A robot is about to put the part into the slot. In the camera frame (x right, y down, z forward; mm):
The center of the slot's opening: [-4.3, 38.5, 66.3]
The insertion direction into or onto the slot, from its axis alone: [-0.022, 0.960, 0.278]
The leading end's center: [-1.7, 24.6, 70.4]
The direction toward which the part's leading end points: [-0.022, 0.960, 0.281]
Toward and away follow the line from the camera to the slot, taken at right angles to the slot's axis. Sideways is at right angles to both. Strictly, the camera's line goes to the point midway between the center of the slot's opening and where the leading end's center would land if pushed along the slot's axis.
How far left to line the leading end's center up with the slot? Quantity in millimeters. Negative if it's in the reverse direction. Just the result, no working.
2.6

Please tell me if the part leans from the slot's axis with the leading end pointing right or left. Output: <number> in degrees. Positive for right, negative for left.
0

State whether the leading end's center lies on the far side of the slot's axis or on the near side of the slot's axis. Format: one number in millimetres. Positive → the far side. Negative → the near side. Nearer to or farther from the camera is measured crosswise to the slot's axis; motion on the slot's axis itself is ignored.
7.7
